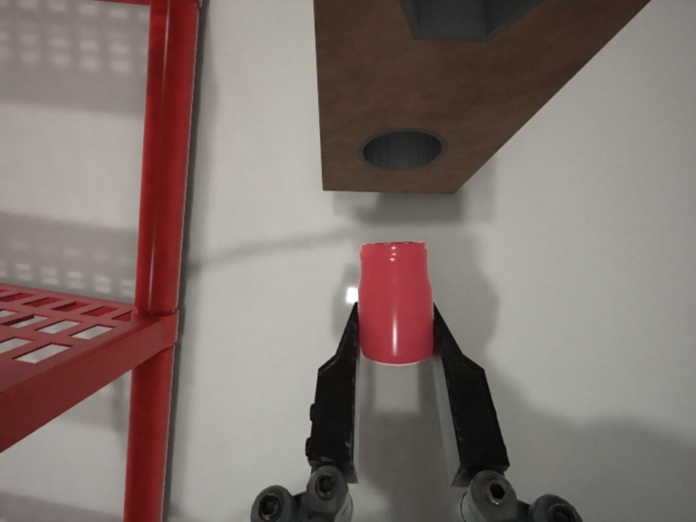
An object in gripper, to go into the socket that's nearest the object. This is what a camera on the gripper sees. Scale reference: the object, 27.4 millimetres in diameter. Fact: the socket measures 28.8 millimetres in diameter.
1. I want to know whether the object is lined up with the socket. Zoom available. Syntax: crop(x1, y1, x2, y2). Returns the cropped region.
crop(180, 90, 550, 460)
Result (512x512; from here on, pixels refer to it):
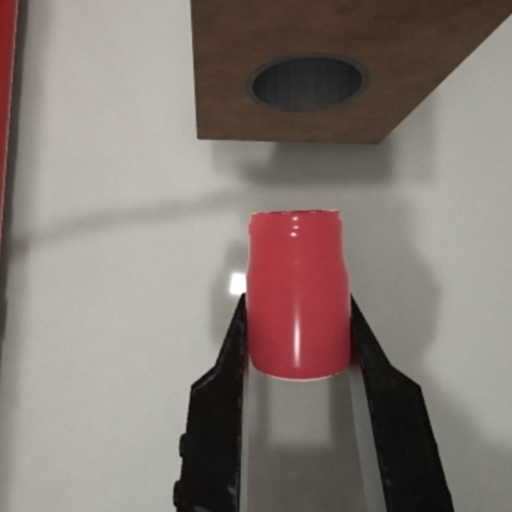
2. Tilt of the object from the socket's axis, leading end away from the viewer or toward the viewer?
Toward
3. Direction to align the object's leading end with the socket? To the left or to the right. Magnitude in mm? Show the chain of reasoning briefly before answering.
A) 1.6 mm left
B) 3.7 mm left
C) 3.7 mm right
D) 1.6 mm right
Leading end at (294, 211), socket at (306, 86)
Gap along the axis ≈ 33.7 mm
Pushed straight in, it lands at (292, 92)
Its miss has a component of 13.8 px to the left
Scale that way ≈ 3.72 px/mm
Offset = 13.8 / 3.72 = 3.7 mm
So: C
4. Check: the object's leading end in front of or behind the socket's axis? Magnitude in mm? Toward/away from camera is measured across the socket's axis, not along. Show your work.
Leading end at (294, 211), socket at (306, 86)
Gap along the axis ≈ 33.7 mm
Pushed straight in, it lands at (292, 92)
Its miss has a component of 5.7 px away from the viewer
Scale that way ≈ 1.73 px/mm
Offset = 5.7 / 1.73 = 3.3 mm
So: Behind, 3.3 mm
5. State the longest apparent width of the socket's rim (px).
111 px
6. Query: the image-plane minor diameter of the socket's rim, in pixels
52 px
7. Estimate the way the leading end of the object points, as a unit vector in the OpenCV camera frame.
[-0.05, -1.00, -0.08]
